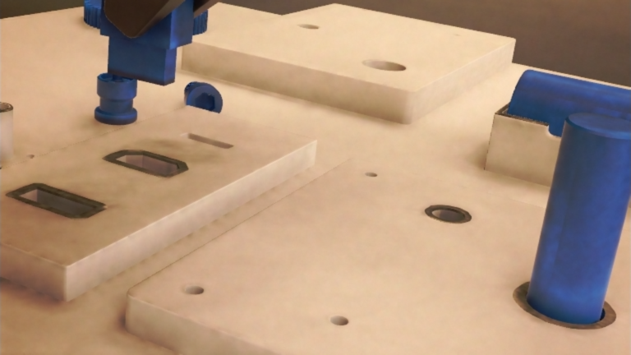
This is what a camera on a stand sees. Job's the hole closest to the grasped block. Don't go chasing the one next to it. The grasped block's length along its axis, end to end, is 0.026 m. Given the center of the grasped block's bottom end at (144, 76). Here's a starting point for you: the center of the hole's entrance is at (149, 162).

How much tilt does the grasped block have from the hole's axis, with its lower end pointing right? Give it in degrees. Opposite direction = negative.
-1

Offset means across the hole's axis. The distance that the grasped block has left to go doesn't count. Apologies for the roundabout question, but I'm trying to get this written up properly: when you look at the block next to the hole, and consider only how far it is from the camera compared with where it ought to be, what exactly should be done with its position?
Move it closer to the camera

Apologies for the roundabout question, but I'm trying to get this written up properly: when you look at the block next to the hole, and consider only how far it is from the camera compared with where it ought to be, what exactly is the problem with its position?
It's too far from the camera

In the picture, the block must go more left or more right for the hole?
More right

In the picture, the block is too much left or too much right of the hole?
Too much left

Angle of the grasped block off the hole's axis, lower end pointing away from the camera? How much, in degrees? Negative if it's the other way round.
0

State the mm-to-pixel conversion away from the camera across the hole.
1.2

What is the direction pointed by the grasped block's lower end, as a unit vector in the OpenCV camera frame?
[-0.12, 0.93, 0.34]

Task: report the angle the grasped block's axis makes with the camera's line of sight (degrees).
75°

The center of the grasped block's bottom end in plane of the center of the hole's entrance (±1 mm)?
no

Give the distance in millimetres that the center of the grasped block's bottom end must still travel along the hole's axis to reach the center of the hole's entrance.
23.9 mm

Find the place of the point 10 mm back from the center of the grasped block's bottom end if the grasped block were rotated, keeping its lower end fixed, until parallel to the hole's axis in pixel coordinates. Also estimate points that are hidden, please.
(145, 40)

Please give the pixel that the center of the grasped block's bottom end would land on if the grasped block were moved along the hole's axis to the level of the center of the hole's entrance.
(140, 159)
